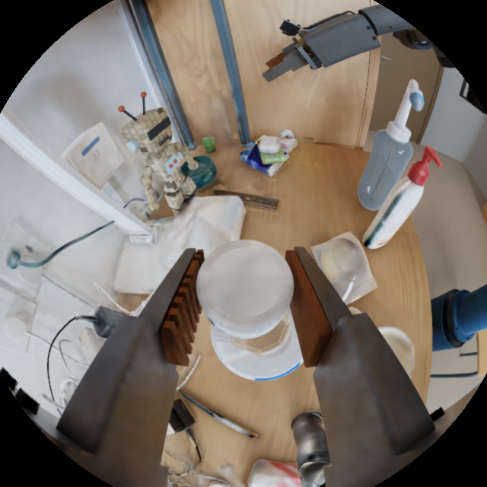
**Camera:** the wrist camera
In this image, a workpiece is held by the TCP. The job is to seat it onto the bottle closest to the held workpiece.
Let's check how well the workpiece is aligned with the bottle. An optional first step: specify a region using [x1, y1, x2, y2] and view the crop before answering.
[160, 210, 320, 370]
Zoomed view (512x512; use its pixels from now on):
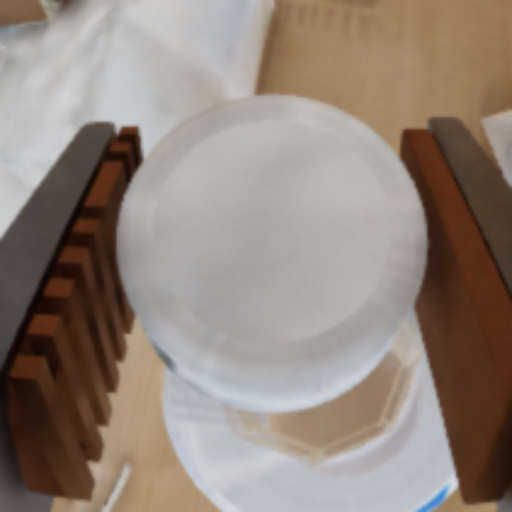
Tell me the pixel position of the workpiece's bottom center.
[271, 276]
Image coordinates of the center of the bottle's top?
[310, 358]
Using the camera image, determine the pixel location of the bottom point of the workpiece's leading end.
[271, 413]
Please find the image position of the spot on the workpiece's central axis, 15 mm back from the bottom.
[272, 232]
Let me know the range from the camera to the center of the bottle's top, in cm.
7.0 cm
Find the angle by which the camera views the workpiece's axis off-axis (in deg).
15°
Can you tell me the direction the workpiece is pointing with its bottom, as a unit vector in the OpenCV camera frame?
[0.00, 0.52, 0.86]
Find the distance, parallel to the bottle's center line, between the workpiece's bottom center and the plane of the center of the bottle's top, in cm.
Hard to tell when looking along the axis: roughly 0 to 0.7 cm. A side view would settle it.
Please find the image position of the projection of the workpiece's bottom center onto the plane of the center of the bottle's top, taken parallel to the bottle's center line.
[275, 284]
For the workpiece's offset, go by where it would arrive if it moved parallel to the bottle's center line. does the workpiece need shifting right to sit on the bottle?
yes
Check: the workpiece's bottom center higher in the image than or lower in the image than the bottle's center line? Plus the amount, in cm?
higher, 0.9 cm
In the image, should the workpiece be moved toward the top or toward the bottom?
Bottom
